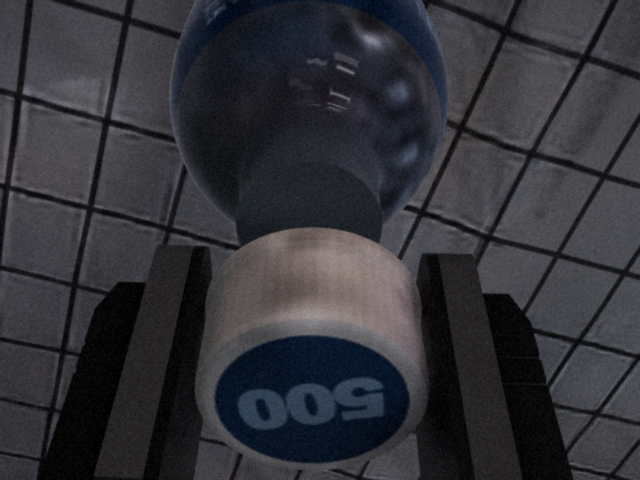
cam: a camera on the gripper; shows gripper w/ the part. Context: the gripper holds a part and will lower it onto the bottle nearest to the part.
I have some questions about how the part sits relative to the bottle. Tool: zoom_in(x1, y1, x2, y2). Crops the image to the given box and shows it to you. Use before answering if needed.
zoom_in(150, 130, 500, 480)
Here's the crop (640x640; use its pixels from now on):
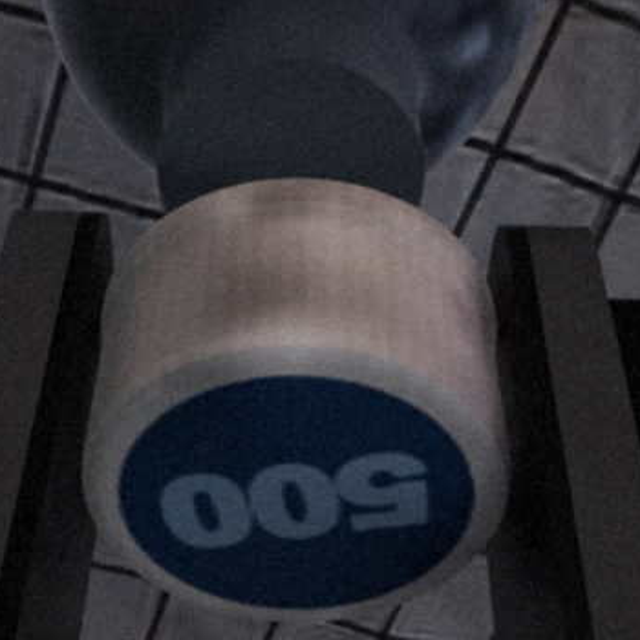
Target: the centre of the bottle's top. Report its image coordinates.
[291, 177]
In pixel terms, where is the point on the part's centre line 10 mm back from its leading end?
[297, 426]
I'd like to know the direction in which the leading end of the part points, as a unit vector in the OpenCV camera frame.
[0.00, -0.61, 0.79]
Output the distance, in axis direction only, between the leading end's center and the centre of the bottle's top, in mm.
23
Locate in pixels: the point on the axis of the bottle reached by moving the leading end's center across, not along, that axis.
[291, 330]
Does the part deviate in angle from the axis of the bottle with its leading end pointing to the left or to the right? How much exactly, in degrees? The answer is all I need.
1 degree right
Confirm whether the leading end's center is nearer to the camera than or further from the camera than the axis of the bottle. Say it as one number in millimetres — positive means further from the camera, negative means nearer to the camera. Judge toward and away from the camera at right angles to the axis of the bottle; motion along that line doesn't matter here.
0
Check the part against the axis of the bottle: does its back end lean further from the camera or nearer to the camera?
further
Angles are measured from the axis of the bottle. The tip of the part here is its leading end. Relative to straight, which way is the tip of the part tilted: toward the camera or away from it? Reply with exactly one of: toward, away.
toward
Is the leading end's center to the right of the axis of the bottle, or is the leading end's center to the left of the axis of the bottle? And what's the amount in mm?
1 mm right
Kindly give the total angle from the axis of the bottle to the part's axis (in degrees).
4
